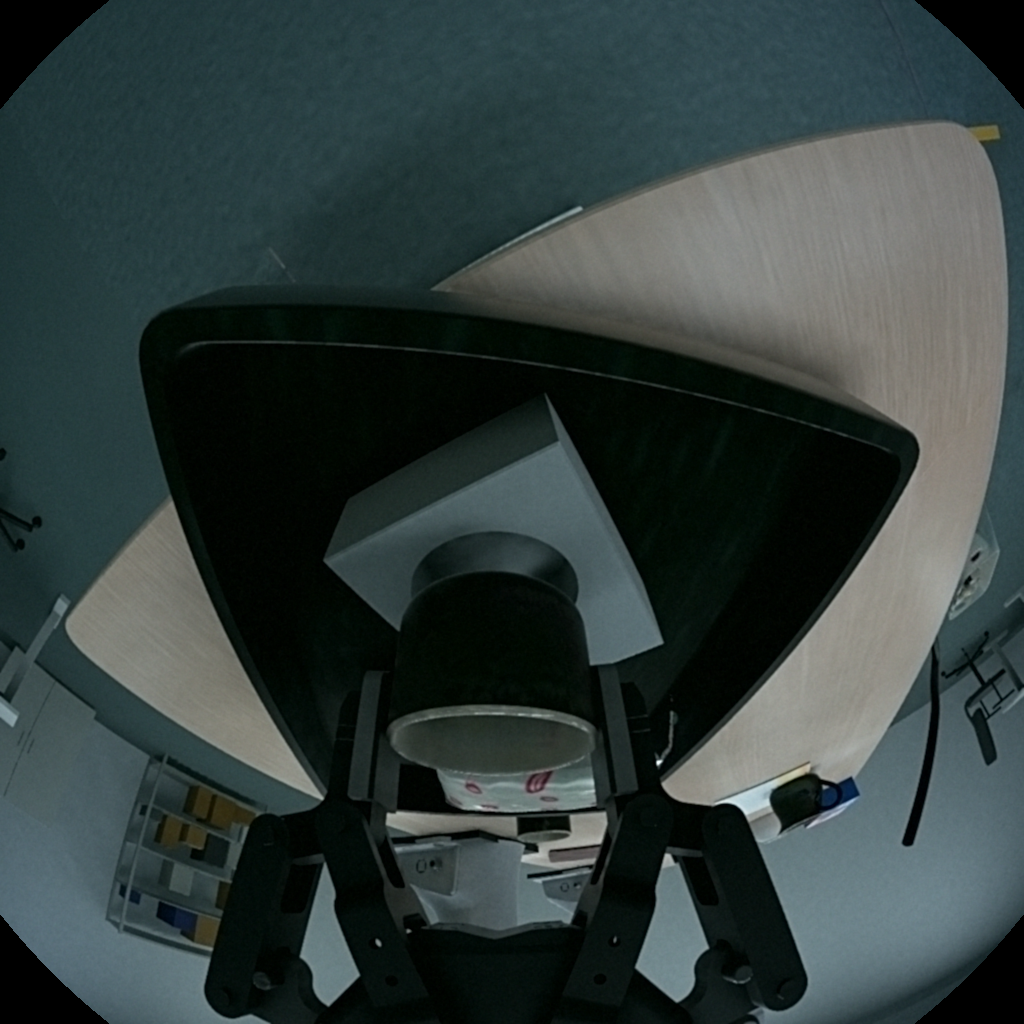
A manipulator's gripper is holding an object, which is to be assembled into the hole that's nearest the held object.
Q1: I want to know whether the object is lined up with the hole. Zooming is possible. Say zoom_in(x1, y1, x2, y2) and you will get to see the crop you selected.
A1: zoom_in(280, 520, 630, 870)
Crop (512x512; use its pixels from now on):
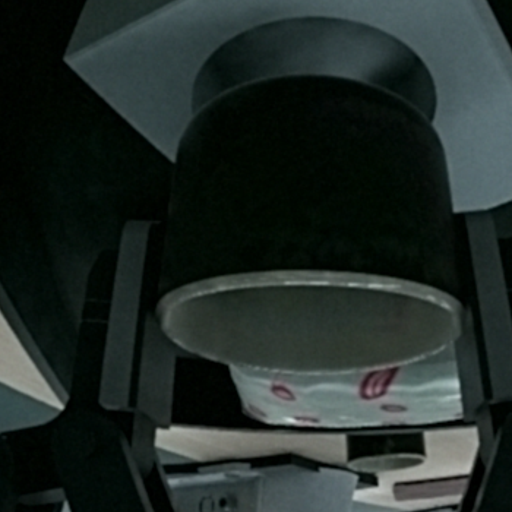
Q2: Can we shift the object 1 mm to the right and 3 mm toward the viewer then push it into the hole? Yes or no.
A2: No. That move goes the wrong way. Tilt the object's back end 5.4° toward the viewer, pivoting on its leading end. Shift the object 1 mm to the right and 3 mm away from the viewer. Then slide it straight in.
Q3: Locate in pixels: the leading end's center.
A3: [311, 144]
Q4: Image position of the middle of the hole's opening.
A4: [314, 112]
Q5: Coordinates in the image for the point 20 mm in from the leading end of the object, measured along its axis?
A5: [310, 225]
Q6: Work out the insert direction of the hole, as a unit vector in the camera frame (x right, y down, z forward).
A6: [-0.04, -0.59, 0.80]
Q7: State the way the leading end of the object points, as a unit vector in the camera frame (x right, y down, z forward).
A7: [-0.01, -0.67, 0.74]
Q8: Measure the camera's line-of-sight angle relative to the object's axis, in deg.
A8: 55.5
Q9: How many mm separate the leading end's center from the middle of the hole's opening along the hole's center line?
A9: 12 mm
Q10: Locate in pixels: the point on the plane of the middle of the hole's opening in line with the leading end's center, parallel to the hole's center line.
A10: [310, 104]
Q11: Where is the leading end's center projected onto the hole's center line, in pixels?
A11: [315, 152]
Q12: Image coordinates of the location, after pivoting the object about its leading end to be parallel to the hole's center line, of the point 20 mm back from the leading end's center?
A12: [313, 220]
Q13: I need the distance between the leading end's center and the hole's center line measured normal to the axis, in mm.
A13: 3
